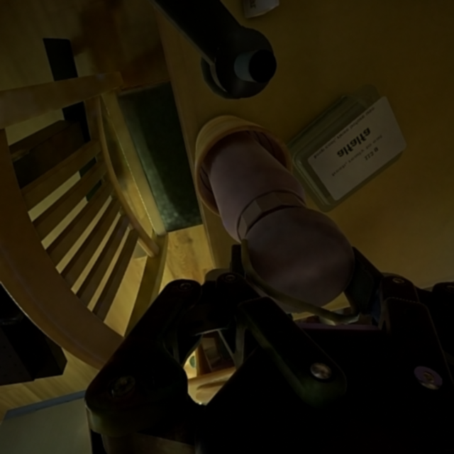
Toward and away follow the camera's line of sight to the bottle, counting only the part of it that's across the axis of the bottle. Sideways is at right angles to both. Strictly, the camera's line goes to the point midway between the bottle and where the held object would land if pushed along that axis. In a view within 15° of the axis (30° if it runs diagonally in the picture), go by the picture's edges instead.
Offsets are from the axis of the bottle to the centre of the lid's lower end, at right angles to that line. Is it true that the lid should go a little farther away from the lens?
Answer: Yes

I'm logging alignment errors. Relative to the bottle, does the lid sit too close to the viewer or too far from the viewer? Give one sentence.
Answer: It sits too close to the viewer.

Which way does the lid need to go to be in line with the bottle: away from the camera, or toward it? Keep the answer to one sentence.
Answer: It needs to go away from the camera.

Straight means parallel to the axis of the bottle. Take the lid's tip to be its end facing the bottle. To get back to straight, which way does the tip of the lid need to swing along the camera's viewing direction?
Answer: Toward the camera

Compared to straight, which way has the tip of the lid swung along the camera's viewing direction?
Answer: Away from the camera

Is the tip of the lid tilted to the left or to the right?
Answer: The tip is tilted to the right.

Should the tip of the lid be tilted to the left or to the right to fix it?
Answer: The tip should be tilted to the left.

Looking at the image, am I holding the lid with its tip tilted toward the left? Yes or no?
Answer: No
